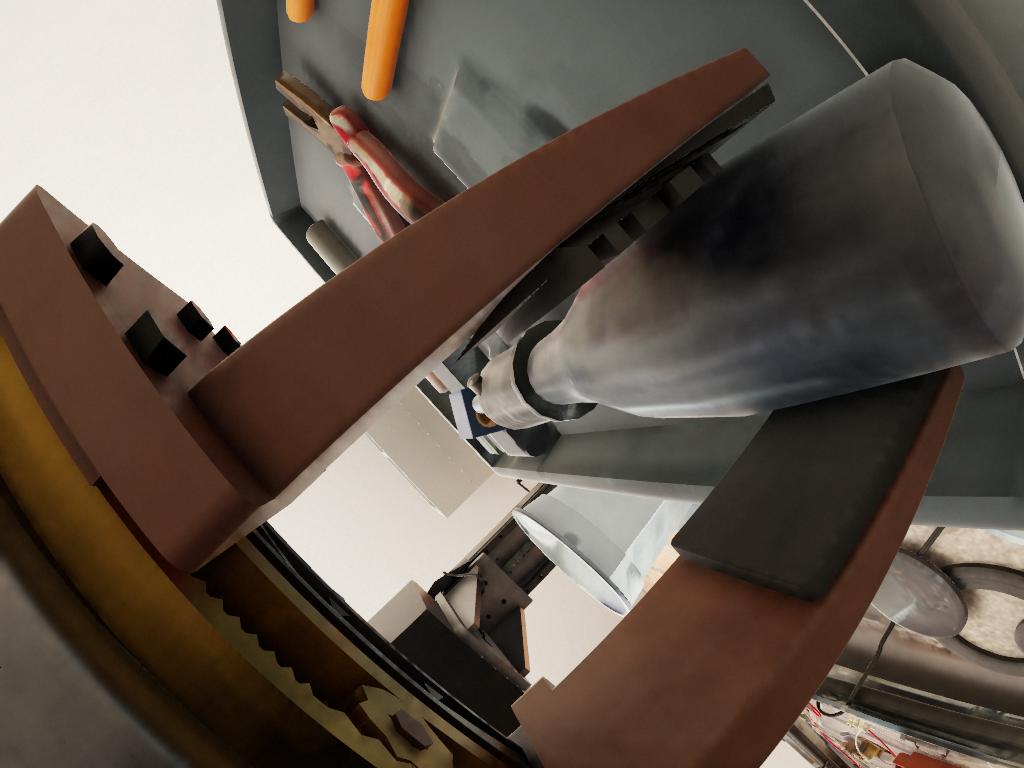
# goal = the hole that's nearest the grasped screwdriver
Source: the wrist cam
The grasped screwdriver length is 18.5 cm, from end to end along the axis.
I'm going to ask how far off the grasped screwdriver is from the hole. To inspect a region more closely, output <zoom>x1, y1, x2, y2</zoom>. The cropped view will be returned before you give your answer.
<zoom>430, 340, 530, 440</zoom>
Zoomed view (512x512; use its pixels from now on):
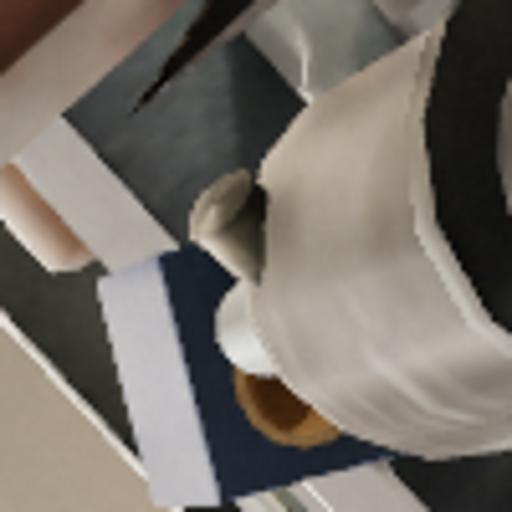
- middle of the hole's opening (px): (301, 374)
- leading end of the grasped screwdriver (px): (263, 327)
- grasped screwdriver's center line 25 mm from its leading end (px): (356, 292)
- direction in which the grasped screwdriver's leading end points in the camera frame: [-0.31, 0.13, 0.94]
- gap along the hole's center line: 4.3 mm
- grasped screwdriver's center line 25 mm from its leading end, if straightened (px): (355, 300)

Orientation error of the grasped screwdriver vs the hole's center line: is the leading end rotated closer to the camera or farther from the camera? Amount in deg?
0°

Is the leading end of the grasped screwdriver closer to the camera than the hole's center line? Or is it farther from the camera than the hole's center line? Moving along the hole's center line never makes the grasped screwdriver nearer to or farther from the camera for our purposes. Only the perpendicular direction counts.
closer

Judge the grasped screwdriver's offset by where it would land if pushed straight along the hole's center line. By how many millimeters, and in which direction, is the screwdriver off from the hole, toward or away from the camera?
3.2 mm toward the camera
